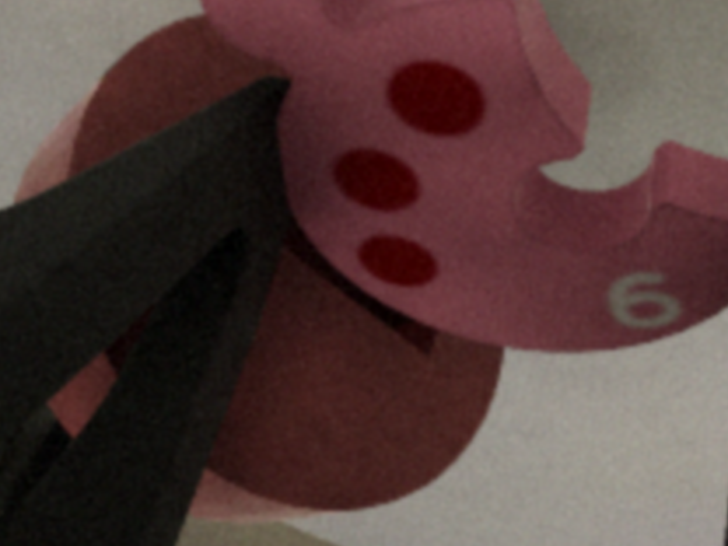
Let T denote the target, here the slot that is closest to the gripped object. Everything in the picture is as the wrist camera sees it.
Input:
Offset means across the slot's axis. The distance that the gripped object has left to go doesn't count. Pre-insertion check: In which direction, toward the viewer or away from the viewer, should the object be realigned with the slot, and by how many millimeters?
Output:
Away from the viewer, 9.9 mm
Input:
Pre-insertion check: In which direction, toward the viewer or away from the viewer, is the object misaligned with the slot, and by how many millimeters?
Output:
Toward the viewer, 9.9 mm
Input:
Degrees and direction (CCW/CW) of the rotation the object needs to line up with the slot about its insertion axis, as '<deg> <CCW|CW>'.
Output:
2.1 CW
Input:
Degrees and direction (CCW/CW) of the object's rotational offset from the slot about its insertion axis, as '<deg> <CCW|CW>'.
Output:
2.1 CCW
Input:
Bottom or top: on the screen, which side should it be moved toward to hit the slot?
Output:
top
